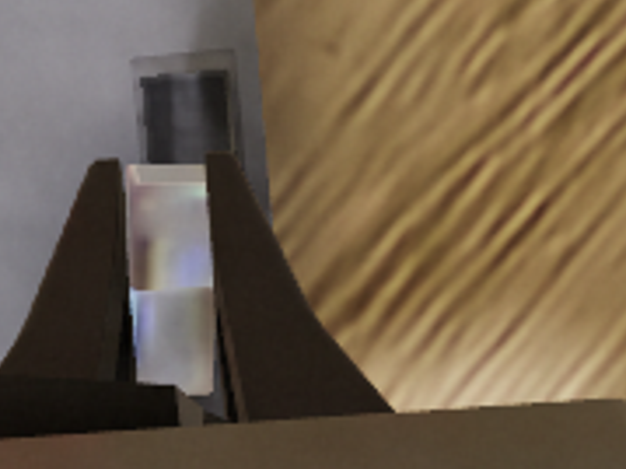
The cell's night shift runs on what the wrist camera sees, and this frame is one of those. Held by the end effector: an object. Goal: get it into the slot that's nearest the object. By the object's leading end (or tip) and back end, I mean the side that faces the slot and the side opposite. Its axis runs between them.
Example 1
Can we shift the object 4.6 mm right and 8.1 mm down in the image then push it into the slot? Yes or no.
No. That move goes the wrong way. Tilt the object's back end 3.0 deg left and 9.7 deg up in the image, pivoting on its leading end. Turn it 6.4 deg counterclockwise, as seen from its back end. Shift the object 4.6 mm right and 8.1 mm up in the image. Then slide it straight in.
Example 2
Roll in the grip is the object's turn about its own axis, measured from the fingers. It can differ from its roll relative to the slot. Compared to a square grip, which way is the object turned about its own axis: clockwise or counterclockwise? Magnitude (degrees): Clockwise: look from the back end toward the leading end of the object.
Clockwise, 6.2 deg
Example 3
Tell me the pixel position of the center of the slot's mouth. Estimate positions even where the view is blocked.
(194, 177)
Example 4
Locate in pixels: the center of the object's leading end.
(166, 268)
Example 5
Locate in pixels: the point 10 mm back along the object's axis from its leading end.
(176, 303)
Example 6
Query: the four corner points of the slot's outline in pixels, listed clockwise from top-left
(140, 77), (228, 68), (246, 275), (160, 285)
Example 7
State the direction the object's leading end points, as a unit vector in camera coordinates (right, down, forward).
[-0.12, -0.27, 0.96]
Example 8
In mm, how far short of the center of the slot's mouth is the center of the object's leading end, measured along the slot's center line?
Hard to tell from nearly end-on: about 2 to 21 mm. A side view would help.
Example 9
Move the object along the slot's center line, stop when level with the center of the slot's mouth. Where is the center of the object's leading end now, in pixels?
(158, 239)
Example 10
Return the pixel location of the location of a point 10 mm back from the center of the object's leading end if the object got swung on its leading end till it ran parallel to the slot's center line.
(172, 289)
